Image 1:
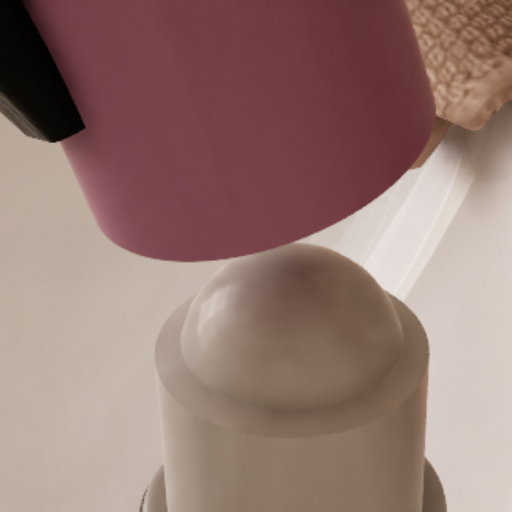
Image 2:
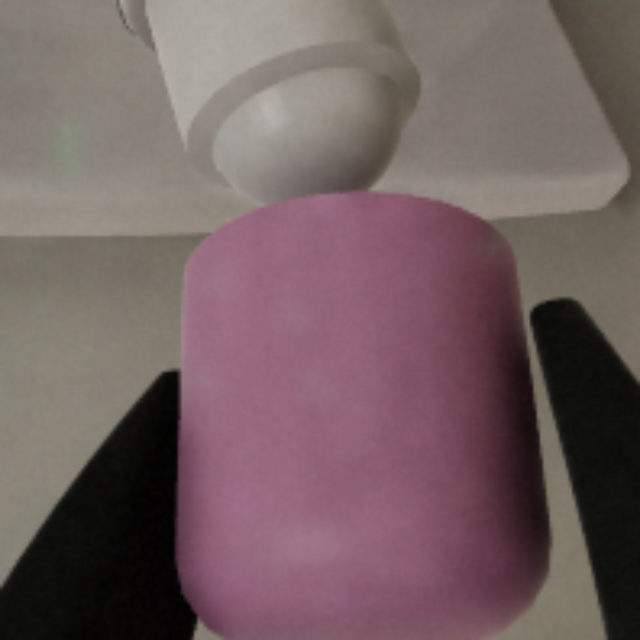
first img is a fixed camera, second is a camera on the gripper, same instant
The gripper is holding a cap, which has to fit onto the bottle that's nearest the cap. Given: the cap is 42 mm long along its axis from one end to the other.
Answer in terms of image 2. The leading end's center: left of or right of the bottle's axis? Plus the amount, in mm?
2 mm left
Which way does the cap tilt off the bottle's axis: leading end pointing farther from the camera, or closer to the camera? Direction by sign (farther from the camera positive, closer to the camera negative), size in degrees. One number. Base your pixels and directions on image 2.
+7.1
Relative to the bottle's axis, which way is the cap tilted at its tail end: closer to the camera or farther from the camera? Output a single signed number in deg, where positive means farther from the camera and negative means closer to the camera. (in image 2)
-7.1
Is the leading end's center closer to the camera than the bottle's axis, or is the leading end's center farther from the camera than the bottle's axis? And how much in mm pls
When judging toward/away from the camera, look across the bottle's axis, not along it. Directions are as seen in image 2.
3 mm closer
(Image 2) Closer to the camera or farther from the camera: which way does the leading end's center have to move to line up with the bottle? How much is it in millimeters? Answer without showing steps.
3 mm farther
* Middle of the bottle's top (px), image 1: (291, 263)
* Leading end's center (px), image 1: (262, 153)
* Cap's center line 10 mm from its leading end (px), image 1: (231, 69)
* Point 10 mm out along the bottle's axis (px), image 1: (289, 183)
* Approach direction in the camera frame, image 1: [-0.02, 0.78, 0.63]
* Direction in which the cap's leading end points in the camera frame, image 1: [0.27, 0.75, 0.61]
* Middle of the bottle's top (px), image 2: (334, 196)
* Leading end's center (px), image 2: (350, 282)
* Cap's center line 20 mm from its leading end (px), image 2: (358, 447)
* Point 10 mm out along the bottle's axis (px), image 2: (361, 268)
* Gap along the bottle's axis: 12 mm
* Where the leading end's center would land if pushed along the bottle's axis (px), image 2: (316, 191)
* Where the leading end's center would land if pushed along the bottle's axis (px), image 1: (265, 253)
